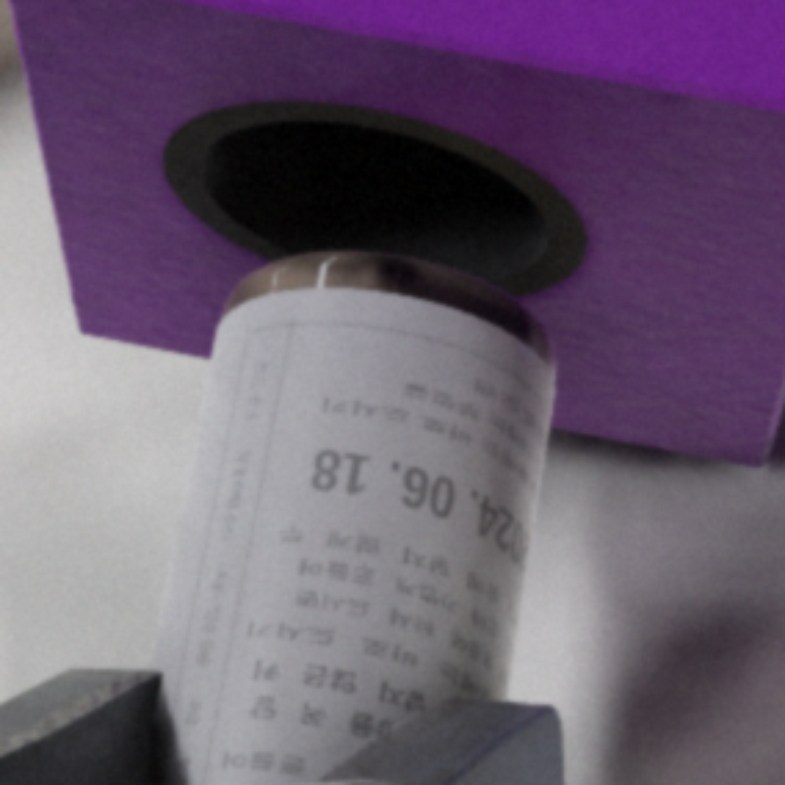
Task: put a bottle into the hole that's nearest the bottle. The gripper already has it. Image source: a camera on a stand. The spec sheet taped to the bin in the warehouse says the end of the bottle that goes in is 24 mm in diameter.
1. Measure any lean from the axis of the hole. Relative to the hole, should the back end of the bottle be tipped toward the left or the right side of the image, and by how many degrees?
Toward the left side, 3 degrees
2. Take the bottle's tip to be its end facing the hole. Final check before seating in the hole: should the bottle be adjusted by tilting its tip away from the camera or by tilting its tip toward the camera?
It should be adjusted by tilting its tip 2° toward the camera.
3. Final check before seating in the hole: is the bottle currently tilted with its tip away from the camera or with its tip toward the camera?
It is tilted with its tip 2° away from the camera.
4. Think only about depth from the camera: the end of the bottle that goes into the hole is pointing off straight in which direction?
Away from the camera
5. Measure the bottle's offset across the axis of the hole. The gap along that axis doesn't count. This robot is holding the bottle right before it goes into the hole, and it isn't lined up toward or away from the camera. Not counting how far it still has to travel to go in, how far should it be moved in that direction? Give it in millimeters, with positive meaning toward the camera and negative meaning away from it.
+1.2 mm
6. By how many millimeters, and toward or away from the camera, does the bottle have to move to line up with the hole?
1.2 mm toward the camera.
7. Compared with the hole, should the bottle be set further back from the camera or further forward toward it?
Further forward
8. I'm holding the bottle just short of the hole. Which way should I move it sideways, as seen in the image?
Left.
